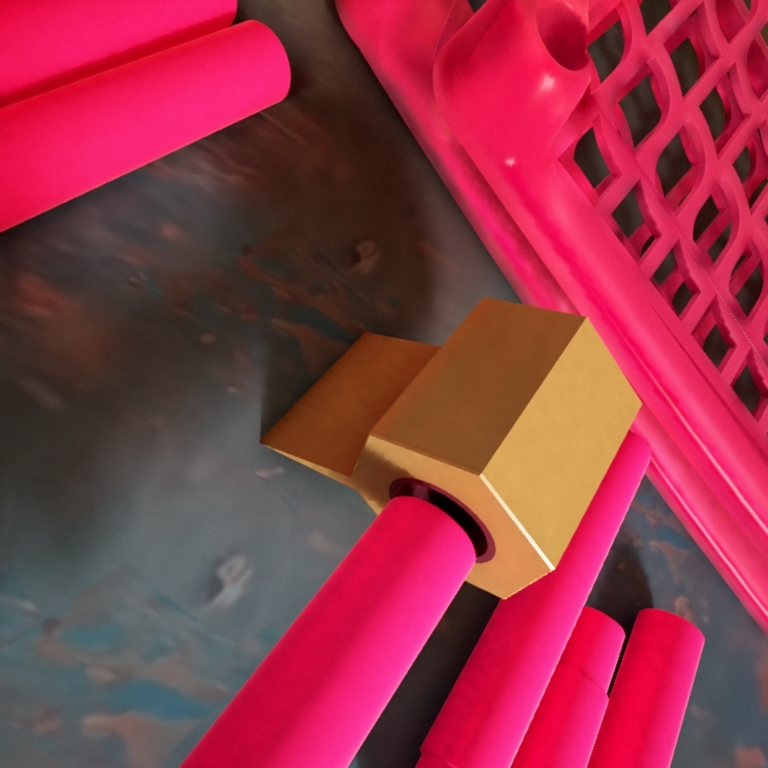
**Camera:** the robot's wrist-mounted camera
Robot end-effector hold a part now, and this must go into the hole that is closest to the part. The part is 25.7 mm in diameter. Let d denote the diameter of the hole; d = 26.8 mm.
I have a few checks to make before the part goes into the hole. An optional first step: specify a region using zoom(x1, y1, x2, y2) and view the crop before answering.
zoom(190, 318, 640, 768)
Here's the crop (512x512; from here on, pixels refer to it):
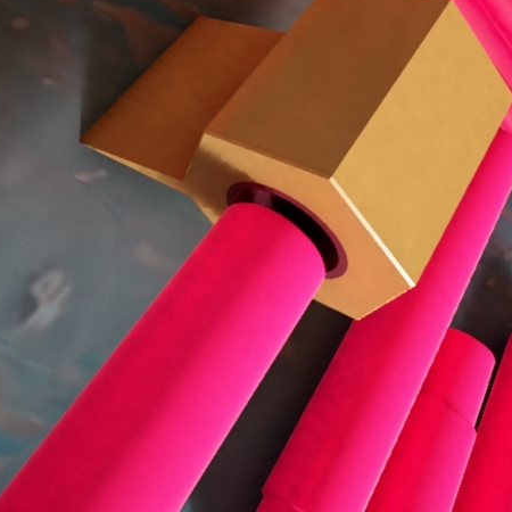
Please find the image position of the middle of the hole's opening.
[284, 231]
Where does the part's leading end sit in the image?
[273, 245]
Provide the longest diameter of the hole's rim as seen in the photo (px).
123 px
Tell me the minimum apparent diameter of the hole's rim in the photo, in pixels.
52 px
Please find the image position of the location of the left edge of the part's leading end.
[226, 209]
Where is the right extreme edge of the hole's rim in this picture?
[335, 268]
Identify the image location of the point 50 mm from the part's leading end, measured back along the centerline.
[128, 450]
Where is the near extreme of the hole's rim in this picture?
[300, 208]
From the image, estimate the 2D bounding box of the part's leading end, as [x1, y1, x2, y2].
[224, 201, 326, 287]
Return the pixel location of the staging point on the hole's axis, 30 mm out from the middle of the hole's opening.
[207, 344]
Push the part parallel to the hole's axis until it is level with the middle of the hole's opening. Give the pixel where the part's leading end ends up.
[284, 229]
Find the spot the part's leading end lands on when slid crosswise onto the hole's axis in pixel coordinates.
[274, 247]
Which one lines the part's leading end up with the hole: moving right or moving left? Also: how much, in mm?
right, 0.3 mm
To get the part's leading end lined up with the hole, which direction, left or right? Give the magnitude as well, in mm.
right, 0.3 mm
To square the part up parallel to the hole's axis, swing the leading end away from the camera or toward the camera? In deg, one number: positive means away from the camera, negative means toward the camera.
-4
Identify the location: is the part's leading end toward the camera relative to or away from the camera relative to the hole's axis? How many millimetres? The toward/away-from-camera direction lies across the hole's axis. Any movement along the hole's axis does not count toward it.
toward, 0.6 mm
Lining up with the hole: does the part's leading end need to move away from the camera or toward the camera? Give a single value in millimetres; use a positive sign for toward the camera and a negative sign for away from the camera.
-0.6
